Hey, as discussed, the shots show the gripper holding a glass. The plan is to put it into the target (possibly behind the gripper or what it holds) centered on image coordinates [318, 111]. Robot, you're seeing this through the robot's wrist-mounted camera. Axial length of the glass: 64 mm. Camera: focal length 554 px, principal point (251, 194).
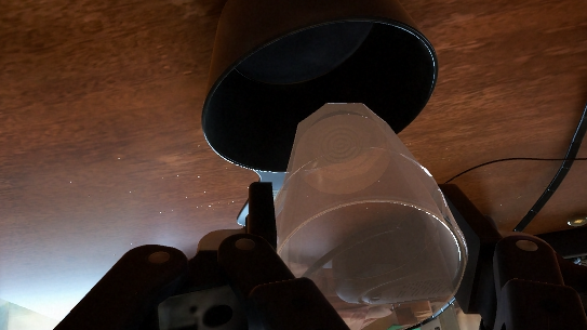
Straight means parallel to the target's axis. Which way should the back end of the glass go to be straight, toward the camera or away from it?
Away from the camera, by 30°.
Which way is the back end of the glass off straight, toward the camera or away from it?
Toward the camera, by 30°.
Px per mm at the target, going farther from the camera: 1.5
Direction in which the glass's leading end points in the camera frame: [0.02, -0.60, 0.80]
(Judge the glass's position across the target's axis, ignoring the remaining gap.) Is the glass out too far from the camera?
Yes
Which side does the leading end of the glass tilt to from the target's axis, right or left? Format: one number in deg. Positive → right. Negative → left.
0
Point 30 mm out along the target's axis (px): (332, 188)
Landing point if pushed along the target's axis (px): (334, 113)
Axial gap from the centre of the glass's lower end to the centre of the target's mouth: 12.0 mm
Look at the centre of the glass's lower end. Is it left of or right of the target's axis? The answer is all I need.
Right
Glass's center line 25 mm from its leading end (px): (349, 185)
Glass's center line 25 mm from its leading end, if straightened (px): (353, 209)
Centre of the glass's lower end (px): (340, 143)
